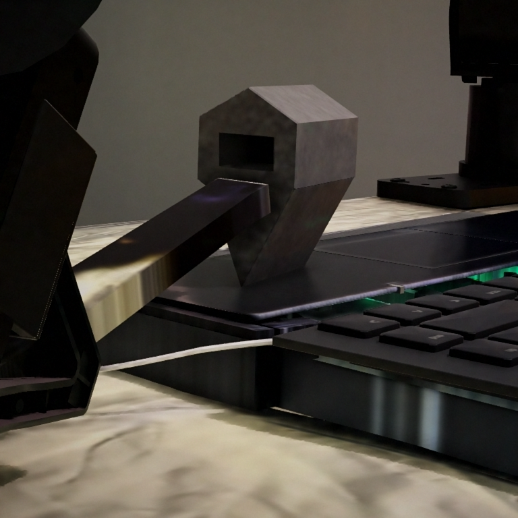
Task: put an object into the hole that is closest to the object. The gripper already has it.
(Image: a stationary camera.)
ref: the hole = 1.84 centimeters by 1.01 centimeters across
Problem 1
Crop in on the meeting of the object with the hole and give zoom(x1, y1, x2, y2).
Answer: zoom(80, 70, 330, 320)
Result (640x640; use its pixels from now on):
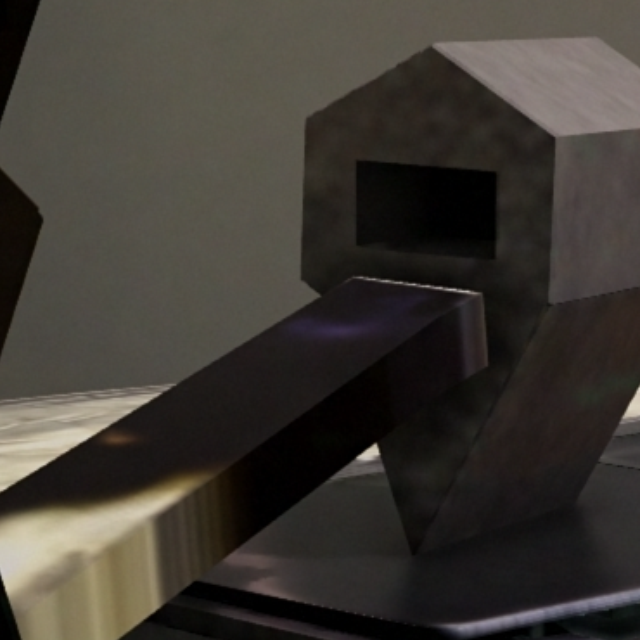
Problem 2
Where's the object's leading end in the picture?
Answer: (422, 319)
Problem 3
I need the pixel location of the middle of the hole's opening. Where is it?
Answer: (425, 209)
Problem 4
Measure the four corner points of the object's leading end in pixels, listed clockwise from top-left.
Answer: (353, 276), (489, 290), (491, 363), (356, 347)
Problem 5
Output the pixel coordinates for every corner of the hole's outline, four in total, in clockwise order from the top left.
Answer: (356, 159), (498, 171), (494, 260), (352, 247)
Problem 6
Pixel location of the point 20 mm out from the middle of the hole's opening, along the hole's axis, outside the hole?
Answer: (340, 221)
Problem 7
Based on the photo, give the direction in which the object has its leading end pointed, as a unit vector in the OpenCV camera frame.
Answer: [0.42, -0.33, 0.85]
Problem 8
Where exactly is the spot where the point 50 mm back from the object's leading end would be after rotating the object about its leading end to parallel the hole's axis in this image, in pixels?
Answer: (187, 365)
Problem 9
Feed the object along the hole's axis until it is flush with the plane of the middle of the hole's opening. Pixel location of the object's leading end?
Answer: (452, 313)
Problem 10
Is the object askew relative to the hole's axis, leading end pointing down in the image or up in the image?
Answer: Up
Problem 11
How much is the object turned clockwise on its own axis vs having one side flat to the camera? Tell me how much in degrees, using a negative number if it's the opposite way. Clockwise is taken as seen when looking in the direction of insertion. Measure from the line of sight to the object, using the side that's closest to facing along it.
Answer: 35
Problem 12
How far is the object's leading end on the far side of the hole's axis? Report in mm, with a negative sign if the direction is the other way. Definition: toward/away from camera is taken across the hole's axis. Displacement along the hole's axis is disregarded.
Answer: -1.3
